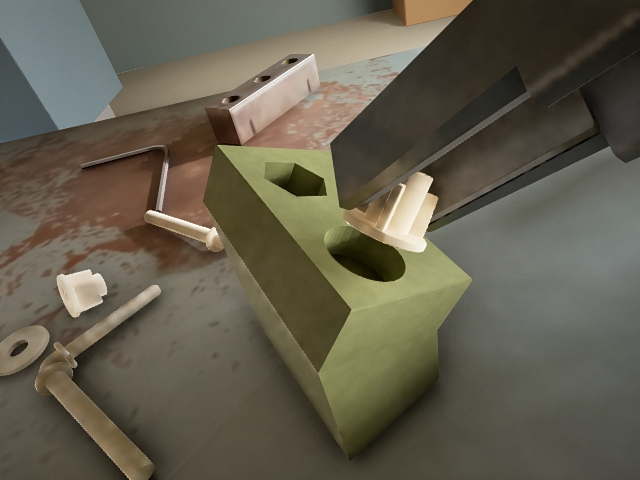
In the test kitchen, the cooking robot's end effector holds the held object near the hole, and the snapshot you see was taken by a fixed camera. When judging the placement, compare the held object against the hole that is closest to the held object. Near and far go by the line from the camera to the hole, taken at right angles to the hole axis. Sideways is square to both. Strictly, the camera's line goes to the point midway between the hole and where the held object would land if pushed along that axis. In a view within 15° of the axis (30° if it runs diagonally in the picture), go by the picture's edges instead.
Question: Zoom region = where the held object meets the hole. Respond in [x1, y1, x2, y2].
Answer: [290, 140, 480, 330]
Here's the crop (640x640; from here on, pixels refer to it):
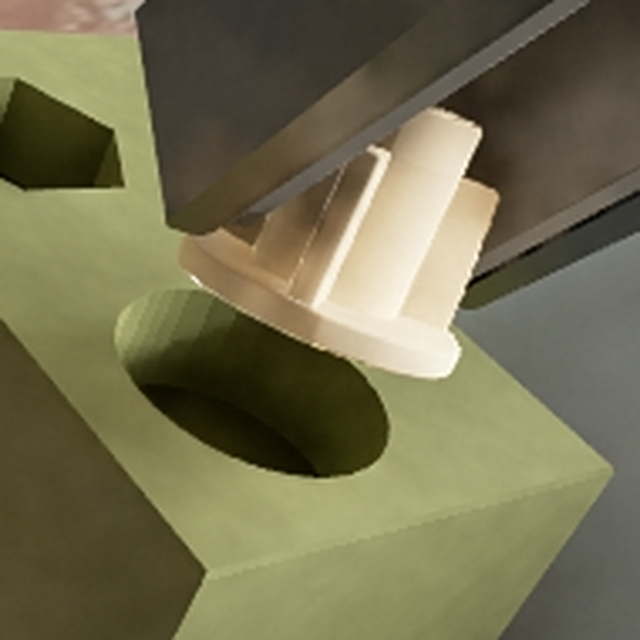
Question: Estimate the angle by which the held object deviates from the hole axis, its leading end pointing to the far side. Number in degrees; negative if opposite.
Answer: -17
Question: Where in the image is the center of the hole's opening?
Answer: (253, 377)
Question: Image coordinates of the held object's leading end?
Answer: (310, 313)
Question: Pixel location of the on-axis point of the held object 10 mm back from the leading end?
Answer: (362, 198)
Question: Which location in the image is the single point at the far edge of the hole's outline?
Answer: (285, 315)
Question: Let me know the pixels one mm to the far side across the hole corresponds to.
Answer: 6.0
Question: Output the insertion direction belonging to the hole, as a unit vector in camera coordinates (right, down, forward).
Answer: [-0.33, 0.79, 0.52]
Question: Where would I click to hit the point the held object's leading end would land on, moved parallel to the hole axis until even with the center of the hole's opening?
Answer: (268, 395)
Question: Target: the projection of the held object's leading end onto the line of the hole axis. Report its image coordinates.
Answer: (294, 295)
